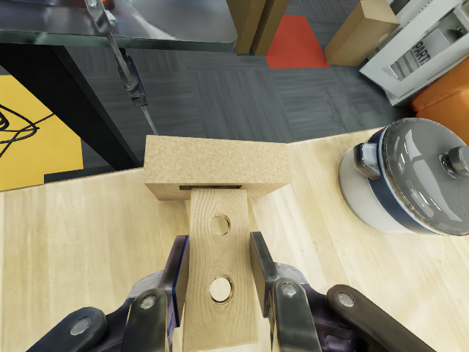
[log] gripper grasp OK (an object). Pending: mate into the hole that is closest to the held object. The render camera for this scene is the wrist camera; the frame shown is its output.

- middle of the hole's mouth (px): (211, 187)
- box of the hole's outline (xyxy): [178, 185, 243, 190]
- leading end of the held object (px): (218, 190)
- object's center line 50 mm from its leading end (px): (220, 265)
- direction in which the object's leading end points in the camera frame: [-0.05, -0.90, 0.43]
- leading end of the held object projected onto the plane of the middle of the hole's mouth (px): (218, 187)
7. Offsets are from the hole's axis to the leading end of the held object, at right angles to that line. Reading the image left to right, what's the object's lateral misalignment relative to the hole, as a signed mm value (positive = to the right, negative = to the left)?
+5.6 mm
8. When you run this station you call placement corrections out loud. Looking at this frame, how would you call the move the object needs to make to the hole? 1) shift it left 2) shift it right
1
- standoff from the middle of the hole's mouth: 2.1 mm
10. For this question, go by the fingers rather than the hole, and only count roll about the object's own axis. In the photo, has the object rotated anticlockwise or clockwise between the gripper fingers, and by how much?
It has rotated 6.8° clockwise between the fingers.
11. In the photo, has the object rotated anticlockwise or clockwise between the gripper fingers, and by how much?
It has rotated 6.8° clockwise between the fingers.
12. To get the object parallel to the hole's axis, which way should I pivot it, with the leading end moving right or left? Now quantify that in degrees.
left, 1.7°
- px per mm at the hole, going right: 1.4
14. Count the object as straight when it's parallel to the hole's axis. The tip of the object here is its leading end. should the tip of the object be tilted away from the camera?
no
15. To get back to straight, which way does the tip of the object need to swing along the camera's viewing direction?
Toward the camera
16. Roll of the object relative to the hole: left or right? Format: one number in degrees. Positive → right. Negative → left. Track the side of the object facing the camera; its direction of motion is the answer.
-3.0
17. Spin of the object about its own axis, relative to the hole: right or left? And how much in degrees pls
left, 3.0°
